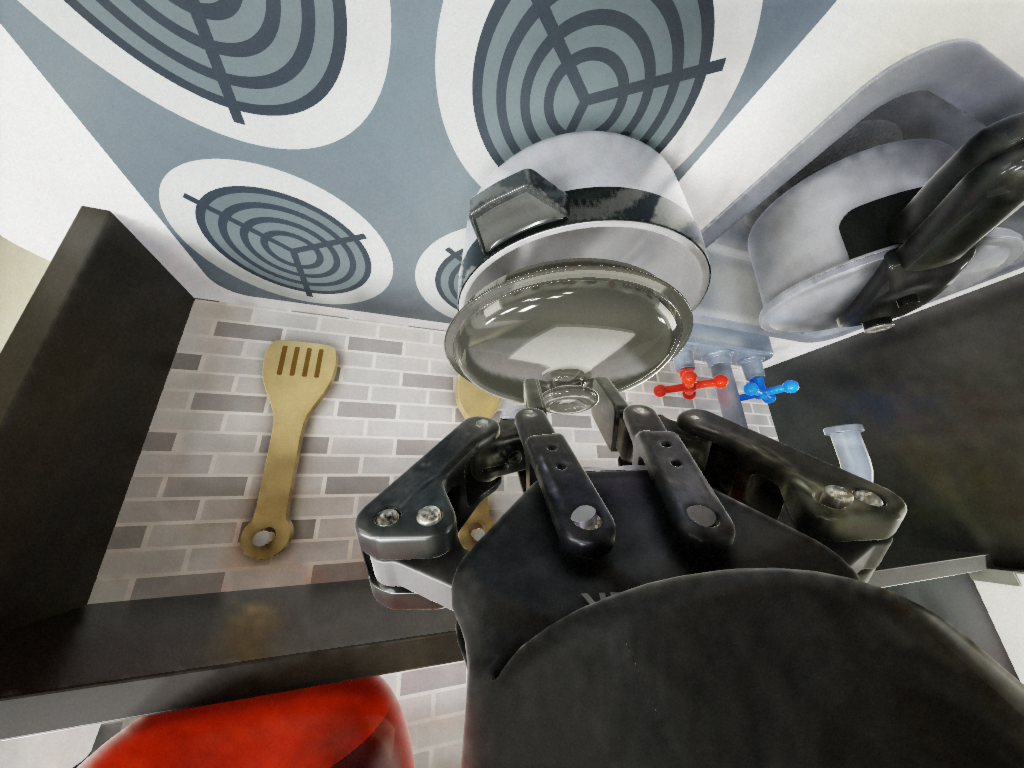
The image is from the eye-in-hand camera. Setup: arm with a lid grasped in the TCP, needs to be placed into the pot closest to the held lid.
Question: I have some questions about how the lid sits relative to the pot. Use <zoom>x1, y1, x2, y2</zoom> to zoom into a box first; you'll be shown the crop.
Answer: <zoom>340, 0, 820, 480</zoom>
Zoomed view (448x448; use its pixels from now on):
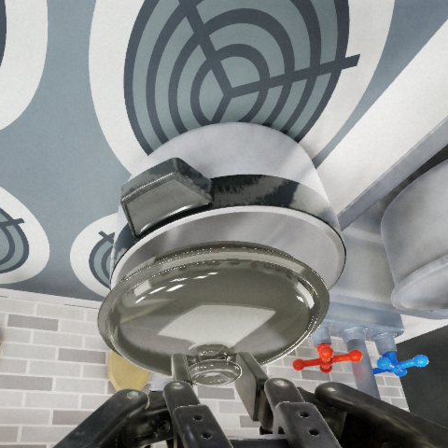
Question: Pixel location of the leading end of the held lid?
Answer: [206, 315]
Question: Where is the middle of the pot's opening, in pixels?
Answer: [220, 293]
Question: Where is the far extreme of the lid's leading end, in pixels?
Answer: [212, 355]
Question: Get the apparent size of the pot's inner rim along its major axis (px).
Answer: 225 px
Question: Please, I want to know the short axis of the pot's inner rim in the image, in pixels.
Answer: 118 px
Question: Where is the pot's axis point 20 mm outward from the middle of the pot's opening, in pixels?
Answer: [224, 325]
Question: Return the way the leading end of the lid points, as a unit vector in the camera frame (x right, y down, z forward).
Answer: [-0.02, -0.91, 0.42]
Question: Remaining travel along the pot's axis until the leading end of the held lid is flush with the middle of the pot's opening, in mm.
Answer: 10 mm
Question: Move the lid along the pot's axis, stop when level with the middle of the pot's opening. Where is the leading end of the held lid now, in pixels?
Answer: [205, 299]
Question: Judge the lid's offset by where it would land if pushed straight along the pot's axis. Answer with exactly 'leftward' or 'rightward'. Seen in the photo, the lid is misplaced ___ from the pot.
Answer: leftward
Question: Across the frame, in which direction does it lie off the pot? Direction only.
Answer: left
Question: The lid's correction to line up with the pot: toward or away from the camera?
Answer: Toward
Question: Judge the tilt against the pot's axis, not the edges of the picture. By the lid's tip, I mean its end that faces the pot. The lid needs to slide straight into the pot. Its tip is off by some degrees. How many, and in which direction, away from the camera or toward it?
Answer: 5 degrees, away from the camera.
